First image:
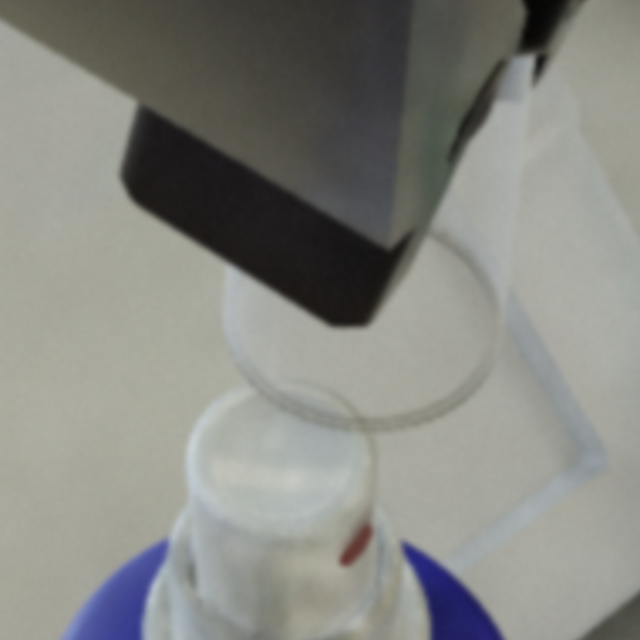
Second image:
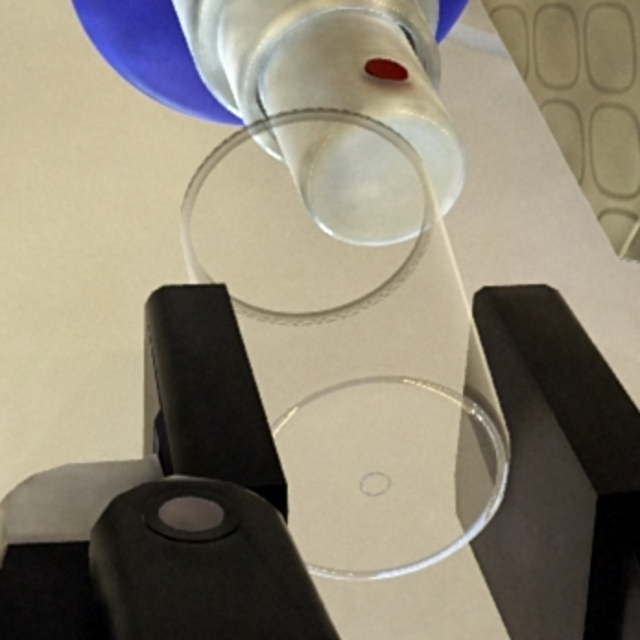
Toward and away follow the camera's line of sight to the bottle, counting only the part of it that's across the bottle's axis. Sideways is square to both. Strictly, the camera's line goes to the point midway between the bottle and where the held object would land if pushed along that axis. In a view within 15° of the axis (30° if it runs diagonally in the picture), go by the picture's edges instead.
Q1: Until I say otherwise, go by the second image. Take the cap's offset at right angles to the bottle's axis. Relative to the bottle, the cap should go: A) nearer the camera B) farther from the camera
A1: B

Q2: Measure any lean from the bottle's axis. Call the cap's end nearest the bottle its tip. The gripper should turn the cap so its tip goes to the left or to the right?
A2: So the tip goes to the left.

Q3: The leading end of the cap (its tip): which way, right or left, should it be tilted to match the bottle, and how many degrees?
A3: Left, 3°

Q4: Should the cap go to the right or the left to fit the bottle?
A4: It should go to the right.

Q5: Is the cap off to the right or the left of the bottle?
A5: It's off to the left.

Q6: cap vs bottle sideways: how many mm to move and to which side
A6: 8.0 mm, right
